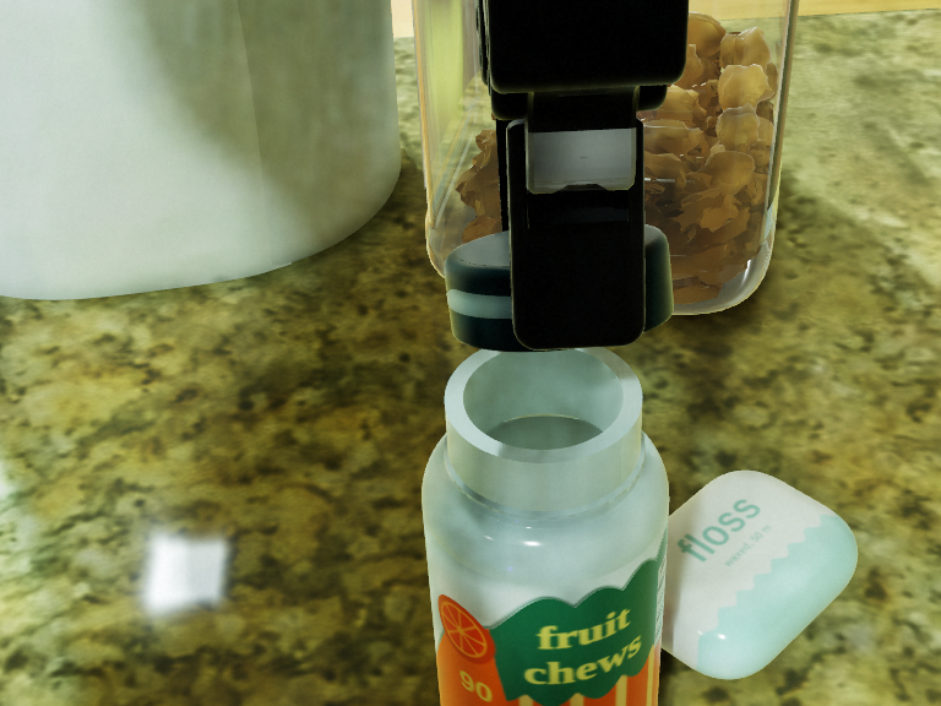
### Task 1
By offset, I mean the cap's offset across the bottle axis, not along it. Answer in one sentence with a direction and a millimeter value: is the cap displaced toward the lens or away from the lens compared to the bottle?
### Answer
It is displaced 3 mm toward the lens.

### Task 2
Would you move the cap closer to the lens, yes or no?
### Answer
No

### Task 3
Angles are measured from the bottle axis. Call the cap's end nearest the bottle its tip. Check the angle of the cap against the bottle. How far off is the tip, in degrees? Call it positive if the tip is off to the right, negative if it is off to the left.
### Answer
+6°

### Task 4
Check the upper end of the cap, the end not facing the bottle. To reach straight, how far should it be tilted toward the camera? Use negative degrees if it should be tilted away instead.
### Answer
23°

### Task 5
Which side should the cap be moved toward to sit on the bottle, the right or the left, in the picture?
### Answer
left

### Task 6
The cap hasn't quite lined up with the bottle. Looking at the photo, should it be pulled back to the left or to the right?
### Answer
It should be pulled back to the left.
